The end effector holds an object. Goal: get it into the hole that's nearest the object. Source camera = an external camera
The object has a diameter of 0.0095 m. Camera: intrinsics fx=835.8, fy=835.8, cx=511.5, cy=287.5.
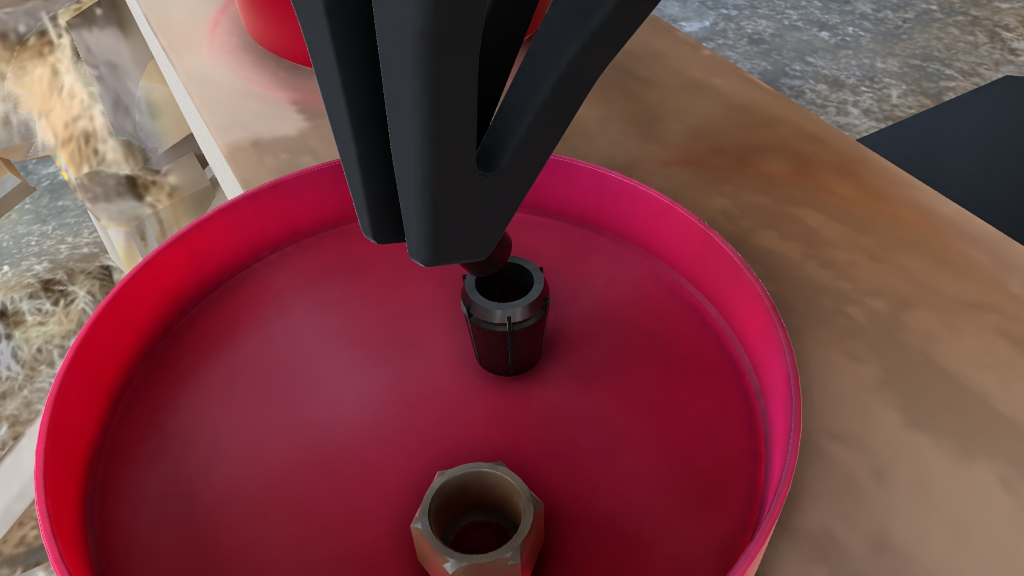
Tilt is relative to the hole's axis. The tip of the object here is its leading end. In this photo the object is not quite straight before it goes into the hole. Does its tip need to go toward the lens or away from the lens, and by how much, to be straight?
Toward the lens, 16°
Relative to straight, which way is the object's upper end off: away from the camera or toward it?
Its upper end is off toward the camera.
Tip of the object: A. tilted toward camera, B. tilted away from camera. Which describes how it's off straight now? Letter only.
B
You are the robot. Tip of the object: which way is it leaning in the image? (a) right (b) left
a
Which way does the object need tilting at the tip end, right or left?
Left
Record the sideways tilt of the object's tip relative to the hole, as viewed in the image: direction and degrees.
Right, 26°
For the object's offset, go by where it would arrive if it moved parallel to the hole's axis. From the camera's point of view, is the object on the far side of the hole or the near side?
The far side
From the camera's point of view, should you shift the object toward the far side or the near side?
The near side
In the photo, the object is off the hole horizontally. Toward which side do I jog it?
The right side
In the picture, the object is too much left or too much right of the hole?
Too much left
